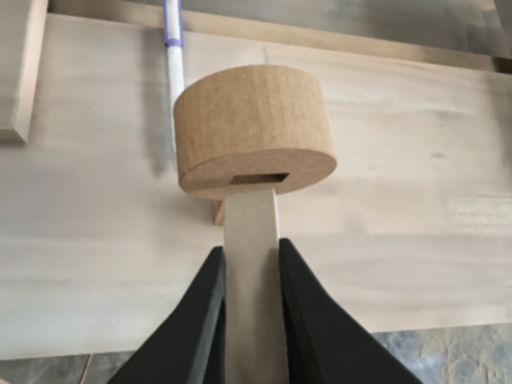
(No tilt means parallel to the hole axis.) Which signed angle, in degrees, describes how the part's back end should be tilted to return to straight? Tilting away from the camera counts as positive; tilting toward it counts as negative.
+16°
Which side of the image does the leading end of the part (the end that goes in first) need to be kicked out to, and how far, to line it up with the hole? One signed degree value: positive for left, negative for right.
4°
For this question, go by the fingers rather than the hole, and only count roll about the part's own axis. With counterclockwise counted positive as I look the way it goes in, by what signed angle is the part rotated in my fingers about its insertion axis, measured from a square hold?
10°
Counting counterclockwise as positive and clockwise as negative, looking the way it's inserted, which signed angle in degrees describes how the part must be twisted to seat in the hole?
-23°
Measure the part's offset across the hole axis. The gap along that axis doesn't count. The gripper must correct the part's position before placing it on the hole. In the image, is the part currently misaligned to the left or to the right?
To the left
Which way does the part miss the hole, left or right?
left
